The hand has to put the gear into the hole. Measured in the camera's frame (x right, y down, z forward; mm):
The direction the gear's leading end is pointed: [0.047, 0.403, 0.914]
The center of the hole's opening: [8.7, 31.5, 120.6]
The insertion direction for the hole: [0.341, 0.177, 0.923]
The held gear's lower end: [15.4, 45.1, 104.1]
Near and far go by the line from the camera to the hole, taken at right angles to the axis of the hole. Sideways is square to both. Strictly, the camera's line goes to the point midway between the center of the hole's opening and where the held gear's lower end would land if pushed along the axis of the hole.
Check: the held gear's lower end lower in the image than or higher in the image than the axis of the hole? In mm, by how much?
lower, 19.8 mm
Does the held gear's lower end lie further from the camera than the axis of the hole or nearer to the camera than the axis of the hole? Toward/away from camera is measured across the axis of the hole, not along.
nearer
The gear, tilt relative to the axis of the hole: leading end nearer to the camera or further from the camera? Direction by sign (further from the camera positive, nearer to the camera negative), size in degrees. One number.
21
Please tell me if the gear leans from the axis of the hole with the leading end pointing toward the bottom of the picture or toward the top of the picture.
down
